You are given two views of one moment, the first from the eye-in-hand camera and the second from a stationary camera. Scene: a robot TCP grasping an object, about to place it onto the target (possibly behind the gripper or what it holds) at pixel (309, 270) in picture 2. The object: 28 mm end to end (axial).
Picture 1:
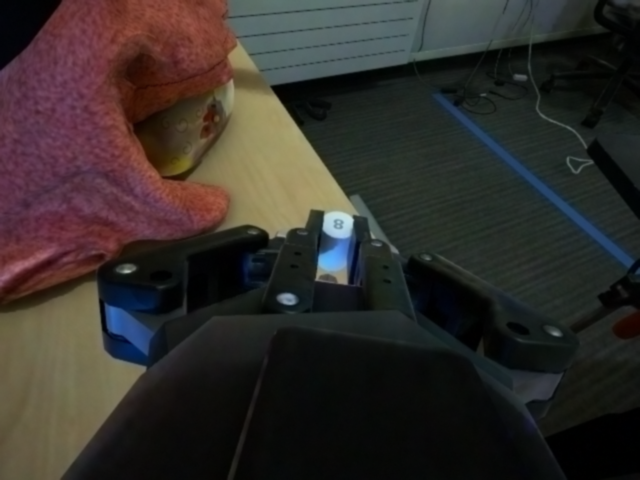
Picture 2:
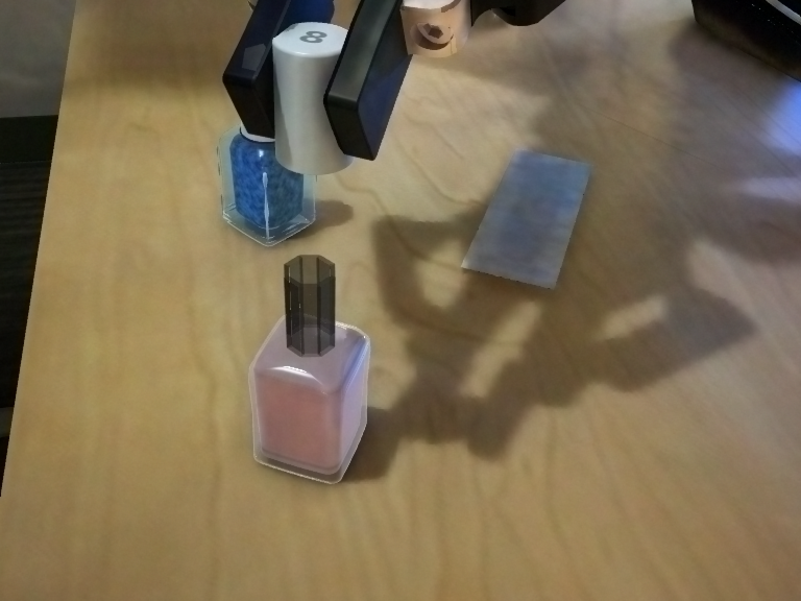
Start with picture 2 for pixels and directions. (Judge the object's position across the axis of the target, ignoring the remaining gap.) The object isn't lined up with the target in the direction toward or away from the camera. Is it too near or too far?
Too far
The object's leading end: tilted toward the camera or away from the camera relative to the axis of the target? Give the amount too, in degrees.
toward, 1°
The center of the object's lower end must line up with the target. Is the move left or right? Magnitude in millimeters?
left, 1.6 mm
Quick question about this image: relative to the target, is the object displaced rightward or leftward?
It's displaced rightward.
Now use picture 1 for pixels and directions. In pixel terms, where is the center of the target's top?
[327, 282]
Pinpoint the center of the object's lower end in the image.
[331, 257]
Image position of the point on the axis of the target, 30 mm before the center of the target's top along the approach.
[332, 253]
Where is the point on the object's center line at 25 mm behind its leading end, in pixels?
[337, 227]
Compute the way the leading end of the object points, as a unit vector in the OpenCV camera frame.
[-0.09, 0.61, 0.79]
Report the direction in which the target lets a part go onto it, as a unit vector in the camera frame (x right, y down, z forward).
[-0.08, 0.62, 0.78]
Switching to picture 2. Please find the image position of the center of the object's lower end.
[315, 155]
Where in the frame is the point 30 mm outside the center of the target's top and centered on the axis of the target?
[308, 165]
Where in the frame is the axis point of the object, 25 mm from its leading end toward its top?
[314, 48]
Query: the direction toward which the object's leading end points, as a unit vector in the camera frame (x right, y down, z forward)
[-0.05, 0.77, 0.63]
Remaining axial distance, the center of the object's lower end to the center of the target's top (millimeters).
31.1 mm
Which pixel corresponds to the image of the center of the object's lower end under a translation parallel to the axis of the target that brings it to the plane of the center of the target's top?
[315, 263]
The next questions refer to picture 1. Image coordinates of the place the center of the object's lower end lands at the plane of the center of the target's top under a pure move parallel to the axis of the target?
[326, 287]
